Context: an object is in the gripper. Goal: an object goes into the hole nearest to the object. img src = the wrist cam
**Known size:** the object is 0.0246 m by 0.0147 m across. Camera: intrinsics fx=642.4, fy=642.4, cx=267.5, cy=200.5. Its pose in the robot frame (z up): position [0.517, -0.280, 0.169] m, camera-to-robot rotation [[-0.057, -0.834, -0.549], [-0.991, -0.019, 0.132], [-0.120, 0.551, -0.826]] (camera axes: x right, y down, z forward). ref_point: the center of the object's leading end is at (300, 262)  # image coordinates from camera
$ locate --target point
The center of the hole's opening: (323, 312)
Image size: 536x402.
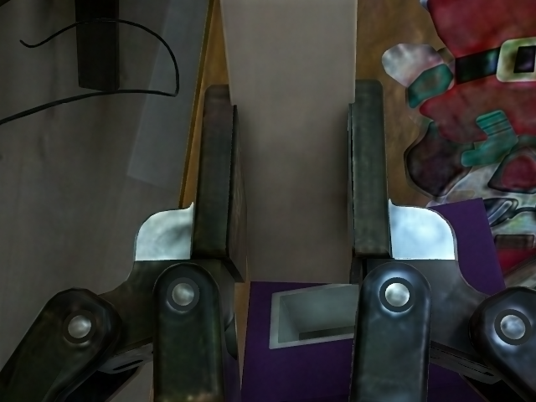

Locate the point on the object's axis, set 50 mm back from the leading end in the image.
(294, 80)
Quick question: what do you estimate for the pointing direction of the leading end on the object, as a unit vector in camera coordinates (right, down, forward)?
[0.06, 0.80, 0.60]
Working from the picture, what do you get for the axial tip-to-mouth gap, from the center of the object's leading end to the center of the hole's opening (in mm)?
21.4 mm
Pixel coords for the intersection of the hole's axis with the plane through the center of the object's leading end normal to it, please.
(301, 264)
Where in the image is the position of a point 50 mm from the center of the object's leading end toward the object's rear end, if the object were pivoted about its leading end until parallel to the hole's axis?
(230, 107)
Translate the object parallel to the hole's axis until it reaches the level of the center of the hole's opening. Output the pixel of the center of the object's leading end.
(322, 311)
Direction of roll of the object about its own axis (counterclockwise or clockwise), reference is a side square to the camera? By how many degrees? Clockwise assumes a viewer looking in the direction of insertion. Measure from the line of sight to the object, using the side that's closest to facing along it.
Clockwise, 4.8°
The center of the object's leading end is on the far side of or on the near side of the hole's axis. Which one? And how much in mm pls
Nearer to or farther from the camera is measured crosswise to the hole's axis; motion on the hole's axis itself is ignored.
Far side, 0.5 mm
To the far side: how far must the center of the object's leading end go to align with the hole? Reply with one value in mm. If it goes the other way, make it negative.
-0.5
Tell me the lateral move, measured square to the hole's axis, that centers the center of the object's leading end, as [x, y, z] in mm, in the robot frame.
[-0.1, -0.2, 0.4]
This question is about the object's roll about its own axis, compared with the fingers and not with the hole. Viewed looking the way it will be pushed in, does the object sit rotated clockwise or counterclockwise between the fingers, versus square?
clockwise
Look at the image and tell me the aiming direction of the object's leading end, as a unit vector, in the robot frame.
[-1.00, 0.01, -0.06]
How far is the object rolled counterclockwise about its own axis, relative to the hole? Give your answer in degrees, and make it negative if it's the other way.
-1.2
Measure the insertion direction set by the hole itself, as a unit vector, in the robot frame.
[-0.95, -0.24, -0.21]
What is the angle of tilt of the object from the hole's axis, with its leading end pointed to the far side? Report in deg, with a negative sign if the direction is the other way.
-3.2
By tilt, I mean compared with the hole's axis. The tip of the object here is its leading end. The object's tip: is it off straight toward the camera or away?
Toward, by 3.2°.
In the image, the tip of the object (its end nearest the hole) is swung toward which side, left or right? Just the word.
left
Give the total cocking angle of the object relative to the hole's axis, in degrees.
16.6°
